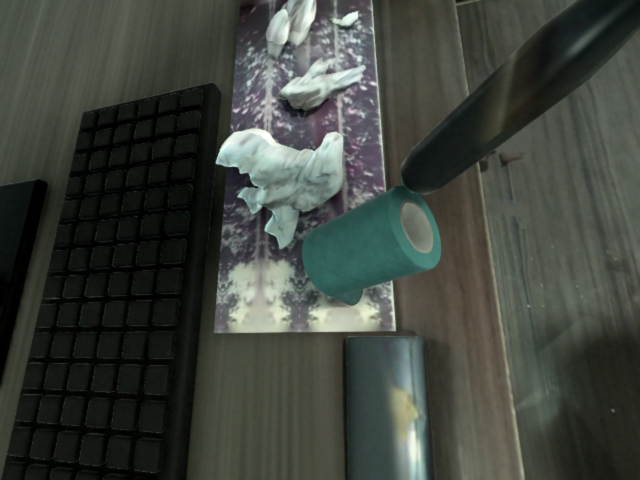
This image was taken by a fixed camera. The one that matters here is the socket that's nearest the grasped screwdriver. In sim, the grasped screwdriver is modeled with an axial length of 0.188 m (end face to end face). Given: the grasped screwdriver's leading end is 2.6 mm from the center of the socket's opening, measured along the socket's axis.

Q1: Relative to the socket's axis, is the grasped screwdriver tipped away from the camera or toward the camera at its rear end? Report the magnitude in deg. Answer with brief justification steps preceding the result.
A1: If it were straight, the grasped screwdriver would be seen about 65° from end-on
It's seen about 55° from end-on
Its rear end leans 65 - 55 = 10° toward the camera, so its leading end points away from the camera
Answer: toward, 10 deg

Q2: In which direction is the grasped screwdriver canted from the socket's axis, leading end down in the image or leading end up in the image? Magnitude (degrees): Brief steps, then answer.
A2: Leading end at [408, 184]
50 mm back along its center line: [519, 91]
If it were straight, that would be at [543, 116]
The difference has a component of 30.1 px up in the image
At about 3.26 px/mm, that's 30.1 / 3.26 = 9.2 mm
Its rear end leans asin(9.2 / 50) = 11° that way, so its leading end points down in the image
Answer: down, 11 deg

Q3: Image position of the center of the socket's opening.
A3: [417, 225]

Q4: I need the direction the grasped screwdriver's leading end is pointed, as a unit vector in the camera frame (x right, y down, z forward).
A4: [-0.46, 0.43, 0.78]

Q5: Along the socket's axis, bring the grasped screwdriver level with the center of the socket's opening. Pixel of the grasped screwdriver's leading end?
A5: [403, 186]

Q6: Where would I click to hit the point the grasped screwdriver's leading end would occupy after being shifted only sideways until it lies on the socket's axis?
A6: [422, 223]
